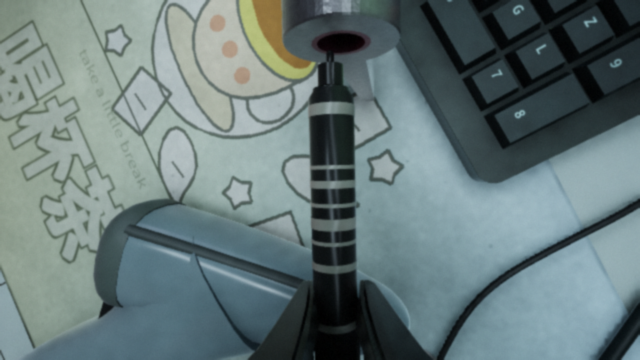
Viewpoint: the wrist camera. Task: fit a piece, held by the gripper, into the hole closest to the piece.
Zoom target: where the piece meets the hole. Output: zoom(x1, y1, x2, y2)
zoom(240, 30, 460, 250)
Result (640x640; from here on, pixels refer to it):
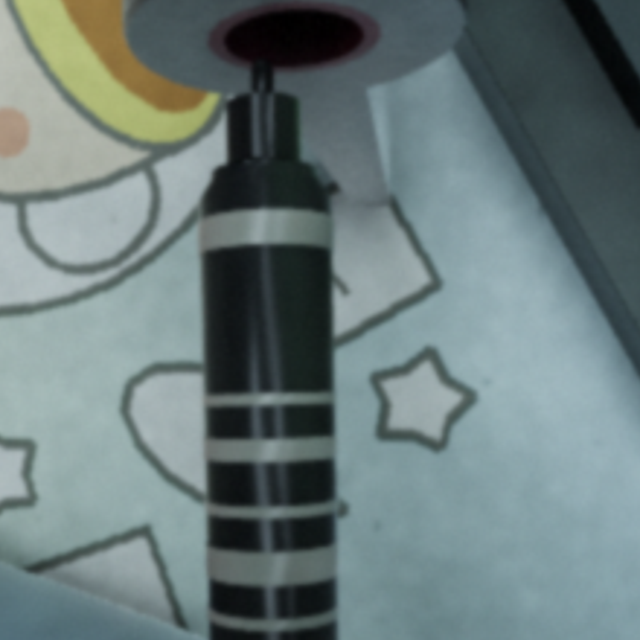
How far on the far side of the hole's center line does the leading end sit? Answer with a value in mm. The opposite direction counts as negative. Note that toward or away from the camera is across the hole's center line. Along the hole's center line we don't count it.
-3
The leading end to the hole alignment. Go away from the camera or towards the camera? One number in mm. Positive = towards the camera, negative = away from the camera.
-3
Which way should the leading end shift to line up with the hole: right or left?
Right
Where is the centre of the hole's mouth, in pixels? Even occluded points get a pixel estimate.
(293, 40)
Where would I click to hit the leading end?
(261, 58)
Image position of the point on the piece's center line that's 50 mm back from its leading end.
(273, 592)
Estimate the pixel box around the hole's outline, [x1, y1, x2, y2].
[224, 9, 363, 66]
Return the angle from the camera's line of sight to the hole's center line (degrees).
68 degrees
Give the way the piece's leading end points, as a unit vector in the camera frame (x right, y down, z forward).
[-0.02, -1.00, -0.04]
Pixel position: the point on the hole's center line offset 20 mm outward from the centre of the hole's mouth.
(297, 249)
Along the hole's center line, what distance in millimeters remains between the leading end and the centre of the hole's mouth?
3 mm
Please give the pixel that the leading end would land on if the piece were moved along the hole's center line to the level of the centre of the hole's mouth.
(261, 28)
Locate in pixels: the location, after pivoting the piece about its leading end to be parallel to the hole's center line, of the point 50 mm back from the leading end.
(271, 594)
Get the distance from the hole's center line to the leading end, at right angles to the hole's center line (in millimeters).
4 mm
